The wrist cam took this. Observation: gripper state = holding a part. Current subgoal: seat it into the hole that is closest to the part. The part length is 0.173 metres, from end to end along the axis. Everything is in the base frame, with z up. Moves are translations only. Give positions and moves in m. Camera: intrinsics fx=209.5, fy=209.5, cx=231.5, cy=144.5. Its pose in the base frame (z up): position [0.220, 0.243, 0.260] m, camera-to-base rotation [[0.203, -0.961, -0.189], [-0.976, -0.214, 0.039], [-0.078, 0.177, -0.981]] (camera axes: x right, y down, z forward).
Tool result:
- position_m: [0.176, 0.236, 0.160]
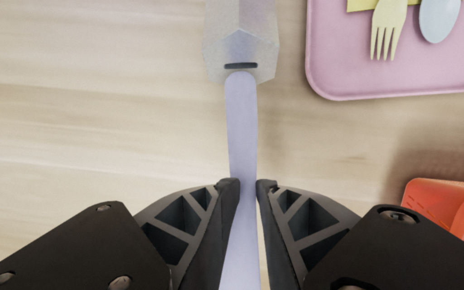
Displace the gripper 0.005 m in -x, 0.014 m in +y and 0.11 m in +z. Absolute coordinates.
[0.171, 0.250, 0.270]
